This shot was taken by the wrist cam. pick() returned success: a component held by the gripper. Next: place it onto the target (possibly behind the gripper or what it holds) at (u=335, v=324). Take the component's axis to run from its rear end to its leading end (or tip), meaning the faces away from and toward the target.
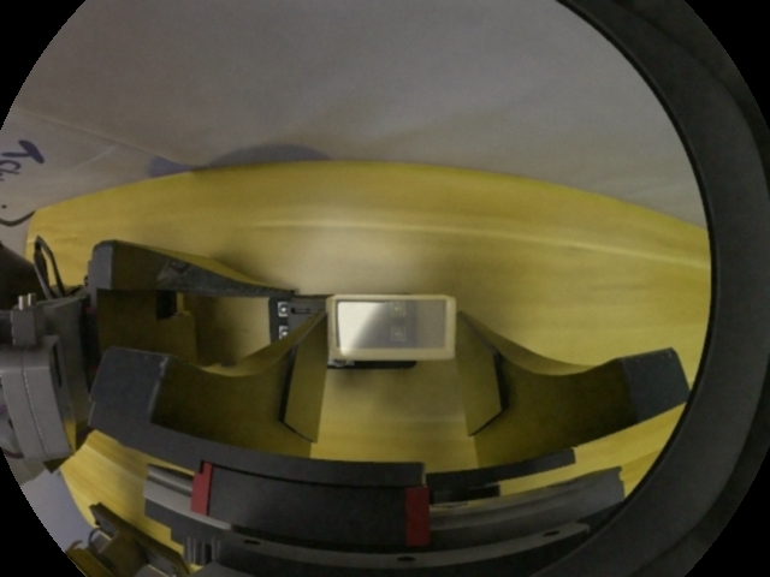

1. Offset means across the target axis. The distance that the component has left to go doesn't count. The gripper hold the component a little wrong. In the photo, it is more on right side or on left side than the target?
Right side
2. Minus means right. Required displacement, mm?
33.0 mm
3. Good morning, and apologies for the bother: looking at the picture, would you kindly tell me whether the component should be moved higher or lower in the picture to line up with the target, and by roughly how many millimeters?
Lower, by 1.6 mm
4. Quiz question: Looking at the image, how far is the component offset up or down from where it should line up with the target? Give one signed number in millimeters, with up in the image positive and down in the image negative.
+1.6 mm
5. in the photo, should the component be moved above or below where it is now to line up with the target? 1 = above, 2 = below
2
